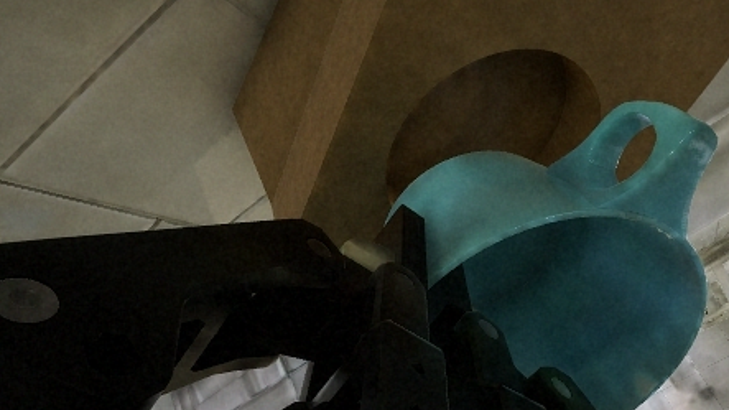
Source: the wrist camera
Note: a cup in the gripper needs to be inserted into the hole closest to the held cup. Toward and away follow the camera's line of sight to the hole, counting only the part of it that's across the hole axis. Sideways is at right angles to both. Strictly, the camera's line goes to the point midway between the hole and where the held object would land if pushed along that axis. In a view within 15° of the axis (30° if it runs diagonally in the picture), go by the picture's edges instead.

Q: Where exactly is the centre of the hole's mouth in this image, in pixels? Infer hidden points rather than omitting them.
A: [497, 159]
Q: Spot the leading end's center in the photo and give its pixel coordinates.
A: [472, 231]
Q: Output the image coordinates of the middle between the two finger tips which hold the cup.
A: [407, 247]
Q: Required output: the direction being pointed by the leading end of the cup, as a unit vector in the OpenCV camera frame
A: [-0.25, -0.59, 0.77]
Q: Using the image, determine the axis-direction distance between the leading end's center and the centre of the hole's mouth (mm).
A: 9.2 mm
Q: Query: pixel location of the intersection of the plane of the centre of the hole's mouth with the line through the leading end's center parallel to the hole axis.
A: [463, 215]
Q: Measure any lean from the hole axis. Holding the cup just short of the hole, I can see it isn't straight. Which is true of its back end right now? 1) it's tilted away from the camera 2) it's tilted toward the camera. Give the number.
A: 2
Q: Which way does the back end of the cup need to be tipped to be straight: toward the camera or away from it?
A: The back end needs to be tipped away from the camera.
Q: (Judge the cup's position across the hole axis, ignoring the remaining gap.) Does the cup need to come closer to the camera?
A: Yes.
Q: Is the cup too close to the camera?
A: No.
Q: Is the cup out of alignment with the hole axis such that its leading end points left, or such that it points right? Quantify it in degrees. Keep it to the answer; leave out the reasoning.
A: 0°
